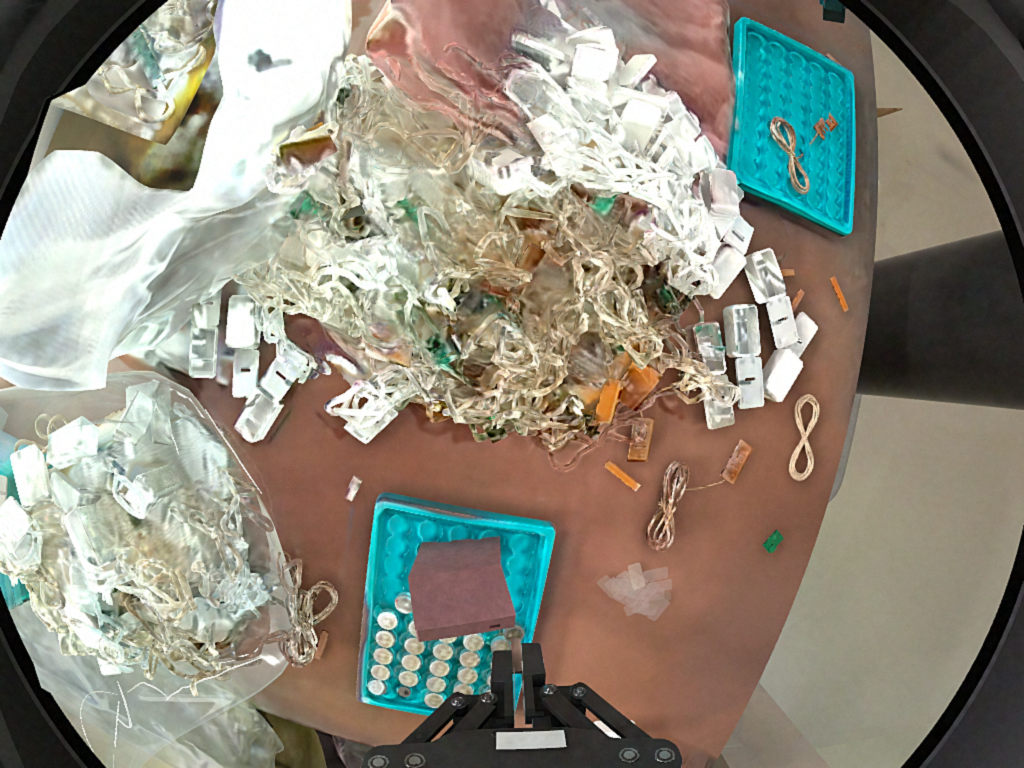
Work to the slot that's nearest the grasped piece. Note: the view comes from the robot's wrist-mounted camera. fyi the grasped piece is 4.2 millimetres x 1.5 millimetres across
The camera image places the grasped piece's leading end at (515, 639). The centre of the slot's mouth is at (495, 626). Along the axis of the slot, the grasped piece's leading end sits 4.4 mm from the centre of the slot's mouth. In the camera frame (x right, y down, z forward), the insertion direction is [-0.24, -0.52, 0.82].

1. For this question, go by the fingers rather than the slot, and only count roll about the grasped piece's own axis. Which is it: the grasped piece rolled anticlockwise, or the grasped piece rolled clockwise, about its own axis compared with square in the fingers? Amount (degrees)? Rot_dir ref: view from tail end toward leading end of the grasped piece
Can't tell exactly from this view: somewhere between 11 degrees clockwise and 35 degrees anticlockwise. A closer look or another angle would help.
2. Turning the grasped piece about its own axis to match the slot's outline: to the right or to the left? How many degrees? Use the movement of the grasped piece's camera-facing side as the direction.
Unclear from this view: somewhere between 9 degrees left and 37 degrees right. I'd look again from closer, or from another side.
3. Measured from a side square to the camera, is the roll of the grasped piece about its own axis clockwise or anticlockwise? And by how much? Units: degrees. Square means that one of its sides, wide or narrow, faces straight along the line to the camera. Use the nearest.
Can't tell exactly from this view: probably between 14 degrees clockwise and 33 degrees anticlockwise. A closer look or another angle would help.
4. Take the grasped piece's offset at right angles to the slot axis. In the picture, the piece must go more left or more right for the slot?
More left
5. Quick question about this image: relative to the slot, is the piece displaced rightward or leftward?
It's displaced rightward.
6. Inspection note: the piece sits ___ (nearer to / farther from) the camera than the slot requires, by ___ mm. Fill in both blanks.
Farther from, 7.9 mm
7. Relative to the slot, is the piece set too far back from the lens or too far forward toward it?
Too far back from the lens, 7.9 mm.
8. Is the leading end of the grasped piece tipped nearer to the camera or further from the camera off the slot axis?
further
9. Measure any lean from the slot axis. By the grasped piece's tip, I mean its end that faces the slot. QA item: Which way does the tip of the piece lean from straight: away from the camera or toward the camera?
The tip leans 25° away from the camera.
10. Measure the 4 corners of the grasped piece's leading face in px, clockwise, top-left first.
(510, 638), (520, 637), (520, 640), (510, 640)
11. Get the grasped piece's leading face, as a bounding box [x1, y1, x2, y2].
[510, 637, 520, 640]
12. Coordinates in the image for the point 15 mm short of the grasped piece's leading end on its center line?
(516, 661)
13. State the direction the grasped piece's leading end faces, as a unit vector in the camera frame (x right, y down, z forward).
[-0.02, -0.16, 0.99]
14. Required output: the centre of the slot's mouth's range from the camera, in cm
21.1 cm
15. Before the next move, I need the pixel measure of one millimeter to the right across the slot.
2.4
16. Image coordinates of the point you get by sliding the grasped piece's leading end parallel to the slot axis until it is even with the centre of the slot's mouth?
(513, 630)
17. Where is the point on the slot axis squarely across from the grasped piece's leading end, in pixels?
(497, 635)
